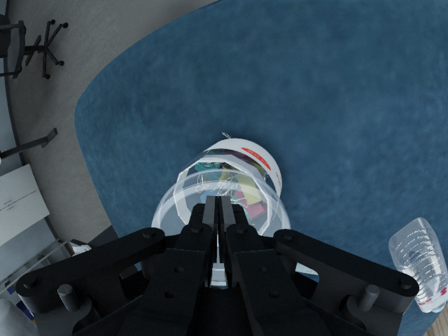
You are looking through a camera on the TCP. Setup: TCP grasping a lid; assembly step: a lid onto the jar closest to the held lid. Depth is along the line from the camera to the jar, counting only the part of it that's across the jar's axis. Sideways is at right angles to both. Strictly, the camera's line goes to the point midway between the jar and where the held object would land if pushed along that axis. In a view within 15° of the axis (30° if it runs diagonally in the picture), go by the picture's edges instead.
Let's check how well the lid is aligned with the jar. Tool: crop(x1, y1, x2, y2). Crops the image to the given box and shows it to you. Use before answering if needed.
crop(110, 86, 360, 336)
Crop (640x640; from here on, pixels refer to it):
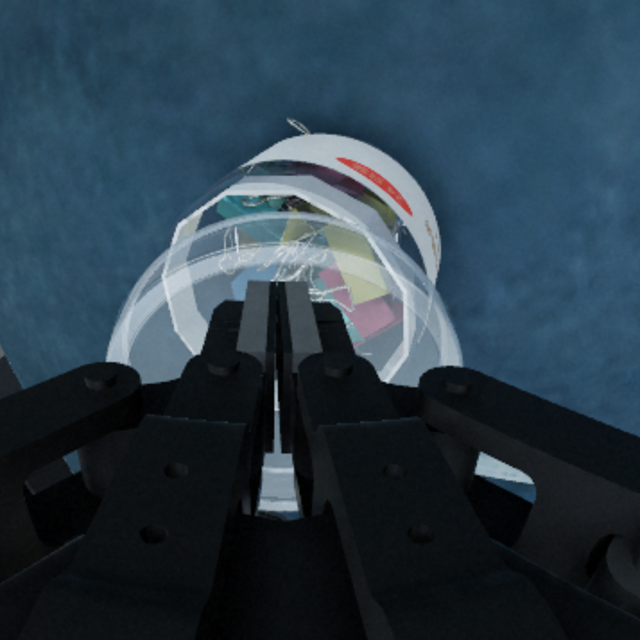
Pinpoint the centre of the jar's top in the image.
(276, 315)
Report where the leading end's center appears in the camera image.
(284, 365)
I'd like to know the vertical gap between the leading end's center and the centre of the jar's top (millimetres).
24
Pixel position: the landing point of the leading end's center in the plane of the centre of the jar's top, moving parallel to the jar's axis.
(308, 325)
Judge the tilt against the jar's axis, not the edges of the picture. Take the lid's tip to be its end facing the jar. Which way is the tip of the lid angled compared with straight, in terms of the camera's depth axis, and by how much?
Away from the camera, 10°
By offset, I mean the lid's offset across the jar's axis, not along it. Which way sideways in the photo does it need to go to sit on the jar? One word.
left
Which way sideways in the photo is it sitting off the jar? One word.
right
